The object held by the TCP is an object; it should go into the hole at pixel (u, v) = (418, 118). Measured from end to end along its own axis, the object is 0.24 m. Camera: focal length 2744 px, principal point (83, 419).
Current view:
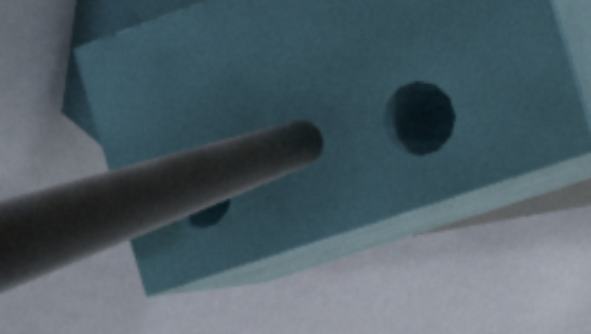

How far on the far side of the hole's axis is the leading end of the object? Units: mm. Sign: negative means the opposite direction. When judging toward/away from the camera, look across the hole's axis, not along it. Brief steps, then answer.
Leading end at (303, 142), hole at (418, 118)
Gap along the axis ≈ 10.9 mm
Pushed straight in, it lands at (335, 143)
Its miss has a component of 82.1 px away from the camera
Scale that way ≈ 9.71 px/mm
Offset = 82.1 / 9.71 = 8.5 mm
Final answer: +8.5
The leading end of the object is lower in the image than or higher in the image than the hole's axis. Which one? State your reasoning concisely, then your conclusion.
Leading end at (303, 142), hole at (418, 118)
Gap along the axis ≈ 10.9 mm
Pushed straight in, it lands at (335, 143)
Its miss has a component of 28.6 px down in the image
Scale that way ≈ 10.1 px/mm
Offset = 28.6 / 10.1 = 2.8 mm
Final answer: lower
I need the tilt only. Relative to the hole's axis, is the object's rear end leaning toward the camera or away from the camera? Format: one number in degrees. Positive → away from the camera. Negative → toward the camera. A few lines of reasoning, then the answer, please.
If it were straight, the object would be seen about 17° from end-on
It's seen about 15° from end-on
Its rear end leans 17 - 15 = 2° toward the camera, so its leading end points away from the camera
Final answer: -2
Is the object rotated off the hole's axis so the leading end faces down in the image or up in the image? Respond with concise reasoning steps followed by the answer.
Leading end at (303, 142)
50 mm back along its center line: (145, 196)
If it were straight, that would be at (116, 136)
The difference has a component of 58.1 px down in the image
At about 12.6 px/mm, that's 58.1 / 12.6 = 4.6 mm
Its rear end leans asin(4.6 / 50) = 5° that way, so its leading end points up in the image
Final answer: up
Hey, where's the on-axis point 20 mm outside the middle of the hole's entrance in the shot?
(362, 114)
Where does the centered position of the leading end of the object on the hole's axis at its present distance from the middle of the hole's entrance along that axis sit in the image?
(389, 116)
